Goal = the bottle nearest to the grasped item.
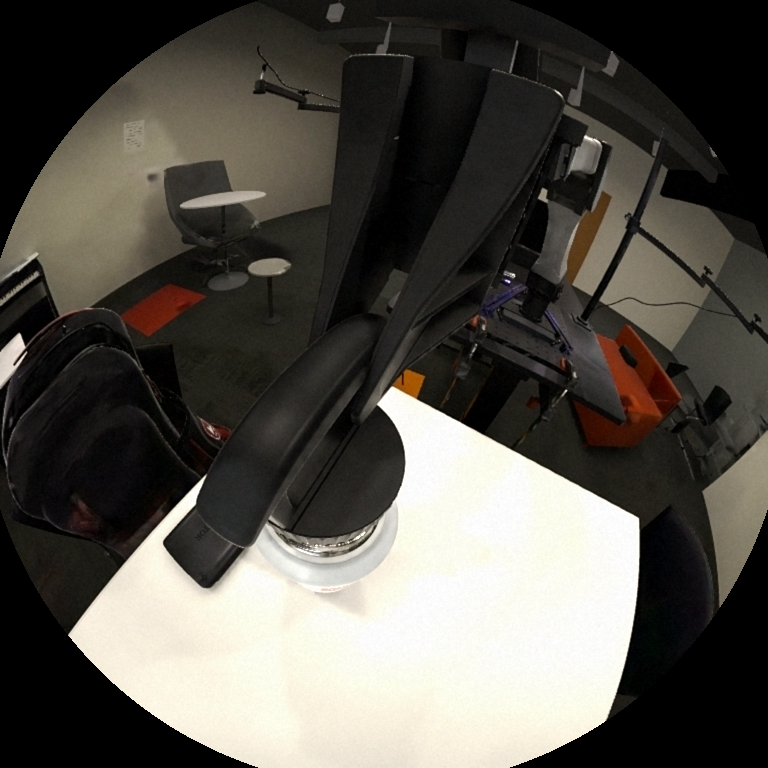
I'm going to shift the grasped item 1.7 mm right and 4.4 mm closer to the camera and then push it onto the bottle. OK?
Not yet. Tilt the grasped item's top 2° farther from the camera, pivoting on its leading end. Then make that move, and guide it straight on.

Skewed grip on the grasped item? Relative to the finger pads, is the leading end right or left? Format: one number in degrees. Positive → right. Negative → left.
0
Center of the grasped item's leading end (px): [320, 471]
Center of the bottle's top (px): [323, 489]
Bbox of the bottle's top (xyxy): [263, 438, 383, 549]
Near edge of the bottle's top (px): [324, 549]
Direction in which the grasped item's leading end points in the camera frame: [-0.18, 0.66, 0.73]
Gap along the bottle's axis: 10.7 mm
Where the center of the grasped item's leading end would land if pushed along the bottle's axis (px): [320, 480]
